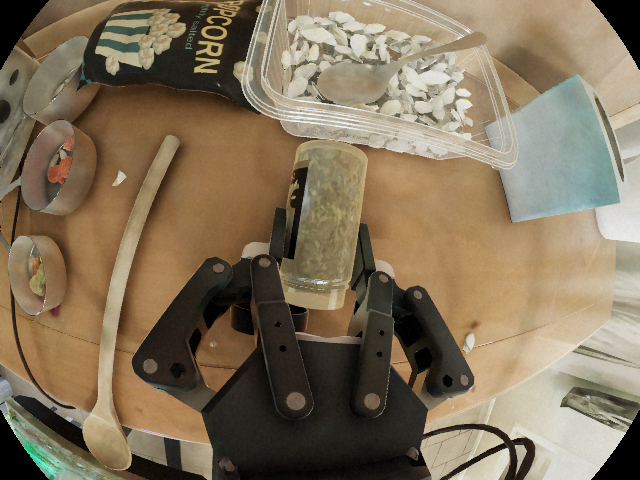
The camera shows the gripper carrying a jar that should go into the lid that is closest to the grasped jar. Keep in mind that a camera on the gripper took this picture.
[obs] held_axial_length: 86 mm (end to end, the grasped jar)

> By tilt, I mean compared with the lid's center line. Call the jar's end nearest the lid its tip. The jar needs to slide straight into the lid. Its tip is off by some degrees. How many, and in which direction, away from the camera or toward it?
4 degrees, away from the camera.

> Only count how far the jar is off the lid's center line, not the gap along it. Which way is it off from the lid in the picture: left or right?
Right

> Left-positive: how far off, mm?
-22.5 mm
